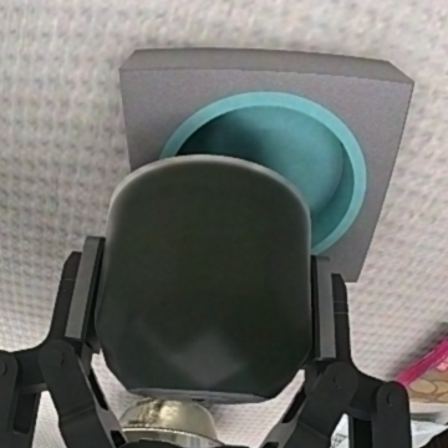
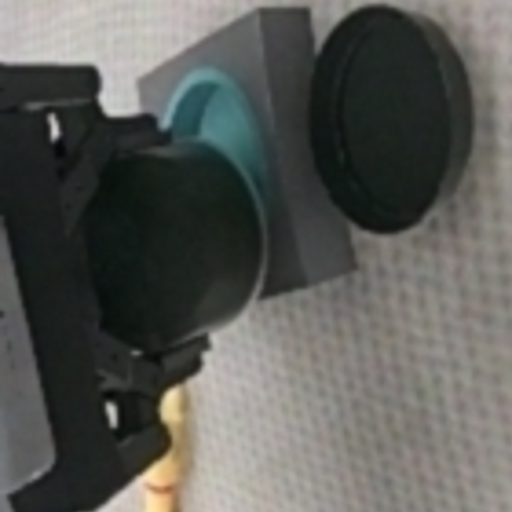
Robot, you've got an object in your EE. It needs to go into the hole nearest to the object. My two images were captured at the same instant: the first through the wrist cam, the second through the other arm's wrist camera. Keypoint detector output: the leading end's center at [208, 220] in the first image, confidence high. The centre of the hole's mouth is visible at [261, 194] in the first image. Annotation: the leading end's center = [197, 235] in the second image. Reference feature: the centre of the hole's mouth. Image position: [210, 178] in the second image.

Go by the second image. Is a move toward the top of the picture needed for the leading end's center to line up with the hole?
Yes

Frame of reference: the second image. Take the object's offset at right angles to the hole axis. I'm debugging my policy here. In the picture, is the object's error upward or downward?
Downward

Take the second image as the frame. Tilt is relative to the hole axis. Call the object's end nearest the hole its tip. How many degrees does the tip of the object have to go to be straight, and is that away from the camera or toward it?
20°, toward the camera

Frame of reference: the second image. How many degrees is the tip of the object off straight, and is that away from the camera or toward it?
20°, away from the camera

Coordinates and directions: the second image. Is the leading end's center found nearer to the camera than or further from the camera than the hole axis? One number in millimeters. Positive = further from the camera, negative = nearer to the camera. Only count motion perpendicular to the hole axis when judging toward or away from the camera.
-4

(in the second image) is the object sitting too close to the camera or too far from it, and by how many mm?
too close to the camera, 4 mm
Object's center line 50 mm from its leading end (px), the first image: [201, 351]
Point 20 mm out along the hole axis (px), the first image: [265, 225]
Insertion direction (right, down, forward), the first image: [0.02, -0.64, 0.77]
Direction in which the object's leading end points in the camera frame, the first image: [0.04, -0.86, 0.50]
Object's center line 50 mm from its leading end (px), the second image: [126, 257]
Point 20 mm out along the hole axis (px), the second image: [174, 186]
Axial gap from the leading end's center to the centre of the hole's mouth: 15 mm
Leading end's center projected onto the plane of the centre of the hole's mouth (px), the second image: [223, 228]
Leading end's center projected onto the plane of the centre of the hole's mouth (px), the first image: [210, 198]
